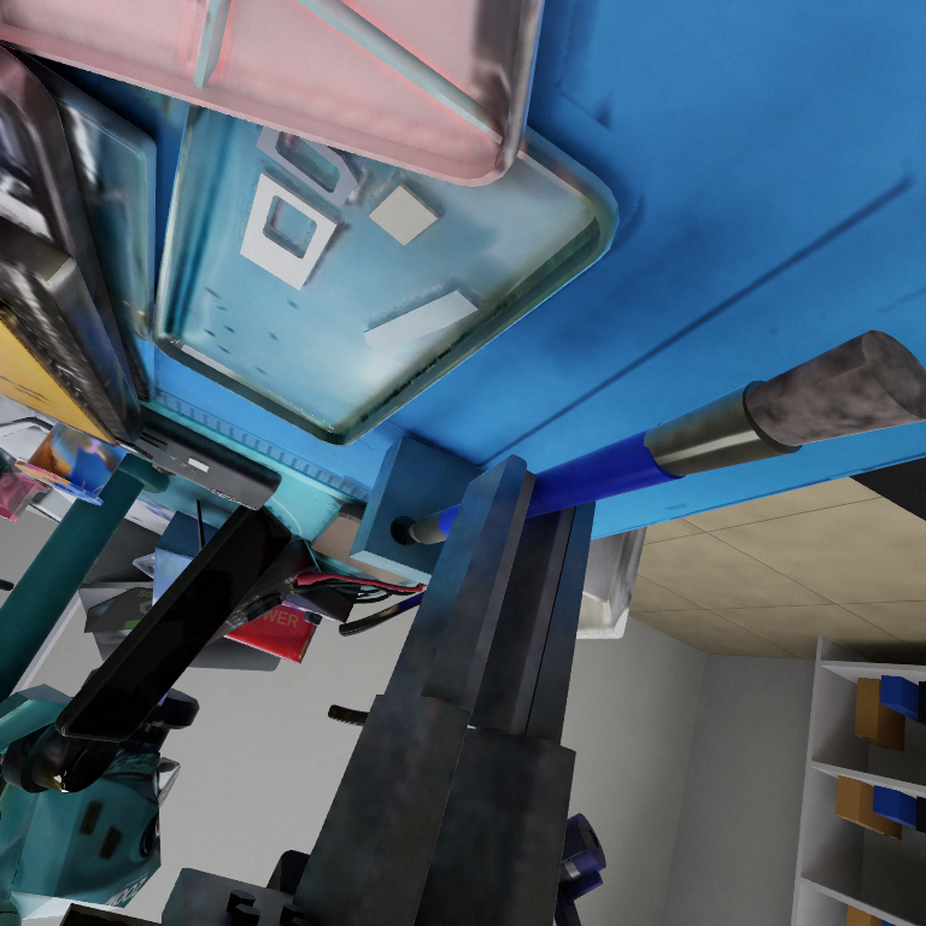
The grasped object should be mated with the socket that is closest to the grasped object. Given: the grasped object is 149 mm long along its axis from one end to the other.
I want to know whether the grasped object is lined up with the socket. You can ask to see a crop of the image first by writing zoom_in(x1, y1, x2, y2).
zoom_in(360, 480, 490, 610)
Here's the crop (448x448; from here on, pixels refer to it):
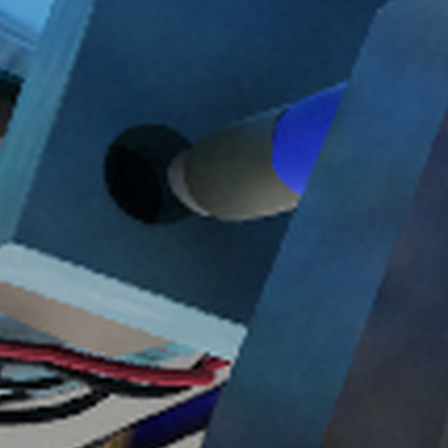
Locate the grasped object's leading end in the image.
(206, 183)
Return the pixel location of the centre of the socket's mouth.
(155, 174)
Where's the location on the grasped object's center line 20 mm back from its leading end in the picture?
(284, 158)
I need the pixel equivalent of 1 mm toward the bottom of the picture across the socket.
10.2
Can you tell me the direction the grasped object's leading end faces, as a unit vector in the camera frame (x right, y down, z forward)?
[-0.41, 0.22, 0.88]
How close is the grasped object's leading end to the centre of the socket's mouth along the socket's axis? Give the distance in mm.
3.2 mm
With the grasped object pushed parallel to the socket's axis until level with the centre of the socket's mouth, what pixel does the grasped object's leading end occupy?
(195, 187)
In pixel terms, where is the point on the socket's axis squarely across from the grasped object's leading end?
(166, 169)
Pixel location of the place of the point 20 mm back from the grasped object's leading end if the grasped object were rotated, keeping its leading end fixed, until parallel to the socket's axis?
(285, 153)
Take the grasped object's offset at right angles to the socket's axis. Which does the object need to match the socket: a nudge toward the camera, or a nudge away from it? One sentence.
It needs a nudge toward the camera.
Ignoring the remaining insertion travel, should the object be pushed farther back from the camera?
No.
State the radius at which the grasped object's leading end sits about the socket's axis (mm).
4.3 mm
